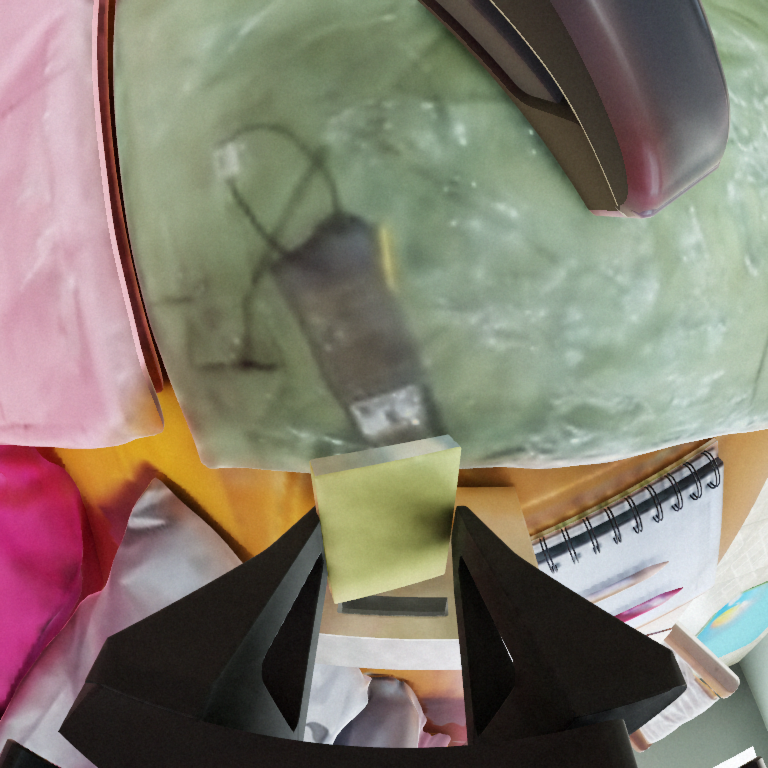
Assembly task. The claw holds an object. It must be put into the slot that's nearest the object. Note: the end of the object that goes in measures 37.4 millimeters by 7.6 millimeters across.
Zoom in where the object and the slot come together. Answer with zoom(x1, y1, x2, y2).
zoom(250, 350, 530, 630)
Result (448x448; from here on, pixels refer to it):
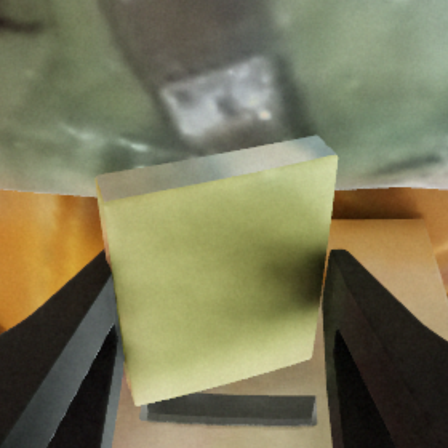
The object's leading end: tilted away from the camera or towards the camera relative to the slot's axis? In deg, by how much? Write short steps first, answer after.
If it were straight, the object would be seen about 36° from end-on
It's seen about 38° from end-on
Its tail end leans 38 - 36 = 2° away from the camera, so its leading end points towards the camera
So: towards, 2°
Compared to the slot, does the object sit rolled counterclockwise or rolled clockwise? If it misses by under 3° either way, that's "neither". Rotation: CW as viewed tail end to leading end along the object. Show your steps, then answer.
Across its leading end, its midline runs from (130, 394) to (305, 348)
Matched to the slot, that would run from (129, 366) to (313, 374)
So it's rolled about 23° counterclockwise
So: counterclockwise
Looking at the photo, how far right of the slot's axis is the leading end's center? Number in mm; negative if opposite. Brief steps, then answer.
Leading end at (220, 372), slot at (228, 410)
Gap along the axis ≈ 15.7 mm
Pushed straight in, it lands at (221, 413)
Its miss has a component of 7.5 px left
Scale that way ≈ 4.59 px/mm
Offset = 7.5 / 4.59 = 1.6 mm
So: -1.6
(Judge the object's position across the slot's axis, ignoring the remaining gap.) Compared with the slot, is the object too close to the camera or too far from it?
Too close
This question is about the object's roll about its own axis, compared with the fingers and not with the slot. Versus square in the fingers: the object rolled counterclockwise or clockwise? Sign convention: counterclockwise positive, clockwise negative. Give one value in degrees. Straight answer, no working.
21
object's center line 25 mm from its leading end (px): (221, 286)
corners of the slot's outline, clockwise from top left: (144, 389), (315, 395), (317, 427), (138, 420)
